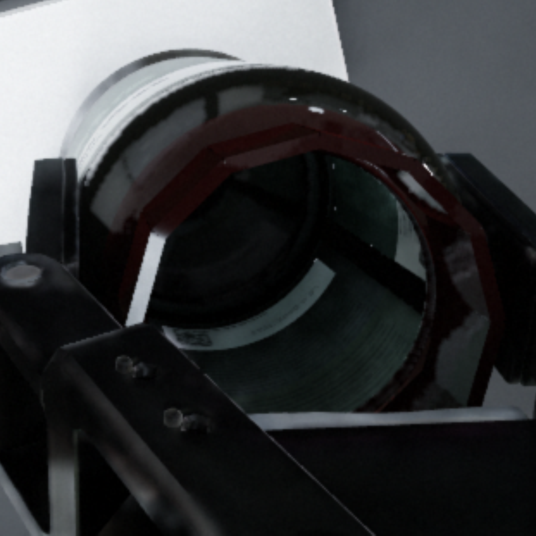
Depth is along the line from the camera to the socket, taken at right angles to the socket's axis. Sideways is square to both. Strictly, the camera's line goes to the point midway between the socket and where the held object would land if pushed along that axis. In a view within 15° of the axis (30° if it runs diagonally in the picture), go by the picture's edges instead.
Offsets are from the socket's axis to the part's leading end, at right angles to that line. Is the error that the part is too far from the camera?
Yes
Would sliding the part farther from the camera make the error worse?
Yes
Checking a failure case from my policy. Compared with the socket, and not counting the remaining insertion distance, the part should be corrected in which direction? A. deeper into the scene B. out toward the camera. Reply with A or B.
B
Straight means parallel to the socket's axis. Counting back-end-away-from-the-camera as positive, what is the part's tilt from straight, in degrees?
-8 degrees
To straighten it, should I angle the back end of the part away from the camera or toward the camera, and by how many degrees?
Away from the camera, 8 degrees
